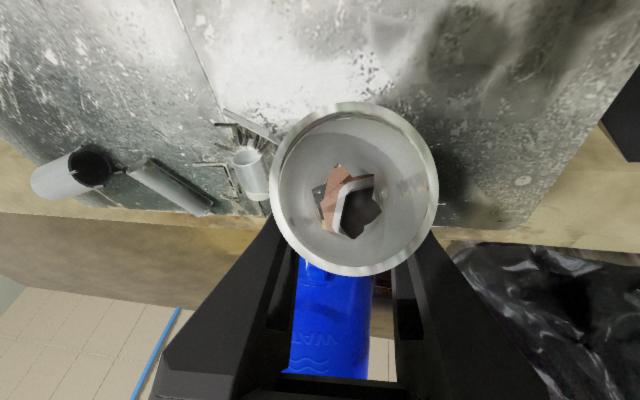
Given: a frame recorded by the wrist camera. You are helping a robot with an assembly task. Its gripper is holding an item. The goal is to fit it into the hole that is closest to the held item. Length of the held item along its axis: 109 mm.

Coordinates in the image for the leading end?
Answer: x=344, y=204
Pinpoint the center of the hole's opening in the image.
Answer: x=372, y=217
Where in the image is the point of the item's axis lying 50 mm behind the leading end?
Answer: x=346, y=201
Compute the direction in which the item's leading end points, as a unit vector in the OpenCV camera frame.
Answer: [0.08, 0.05, 1.00]
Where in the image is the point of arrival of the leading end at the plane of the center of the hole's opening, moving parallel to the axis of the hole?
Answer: x=344, y=205
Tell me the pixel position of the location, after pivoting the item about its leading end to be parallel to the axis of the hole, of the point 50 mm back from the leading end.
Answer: x=348, y=194
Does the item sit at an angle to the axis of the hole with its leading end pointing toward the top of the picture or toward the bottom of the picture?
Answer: up
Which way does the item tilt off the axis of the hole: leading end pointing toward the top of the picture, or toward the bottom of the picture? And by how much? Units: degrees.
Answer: up, 3 degrees
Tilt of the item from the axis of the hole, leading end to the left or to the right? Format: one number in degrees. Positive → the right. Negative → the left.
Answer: 1
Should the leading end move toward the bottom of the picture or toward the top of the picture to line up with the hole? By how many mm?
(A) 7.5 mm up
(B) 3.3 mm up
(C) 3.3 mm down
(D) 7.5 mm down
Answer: D
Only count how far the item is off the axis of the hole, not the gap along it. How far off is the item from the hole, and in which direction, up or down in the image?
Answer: 7.5 mm up
